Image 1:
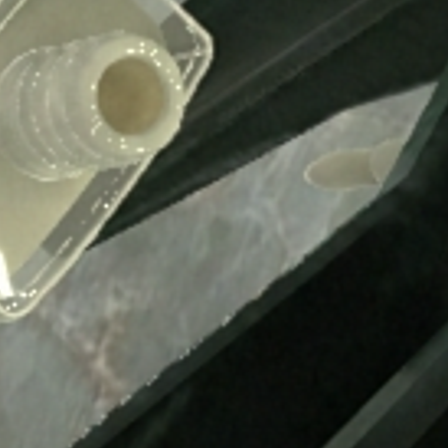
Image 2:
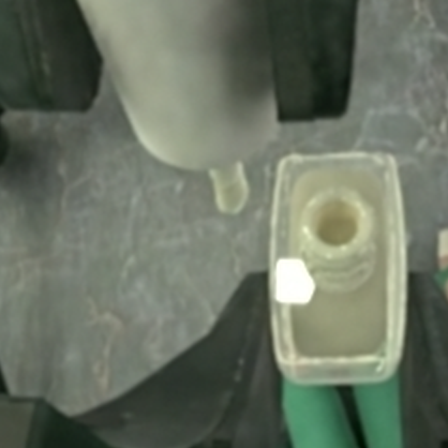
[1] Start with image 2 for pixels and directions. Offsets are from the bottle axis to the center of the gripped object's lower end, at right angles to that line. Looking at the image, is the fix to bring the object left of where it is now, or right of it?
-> The fix is to bring it right.

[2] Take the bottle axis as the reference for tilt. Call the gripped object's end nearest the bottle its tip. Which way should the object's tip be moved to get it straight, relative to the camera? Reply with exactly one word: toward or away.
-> away

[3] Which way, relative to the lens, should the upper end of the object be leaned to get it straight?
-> Toward the lens

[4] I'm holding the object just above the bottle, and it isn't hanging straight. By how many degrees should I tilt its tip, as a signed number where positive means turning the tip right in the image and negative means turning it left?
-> 3°

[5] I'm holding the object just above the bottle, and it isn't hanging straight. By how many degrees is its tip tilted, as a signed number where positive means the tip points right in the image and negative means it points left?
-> -3°

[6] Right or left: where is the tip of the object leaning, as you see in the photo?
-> left
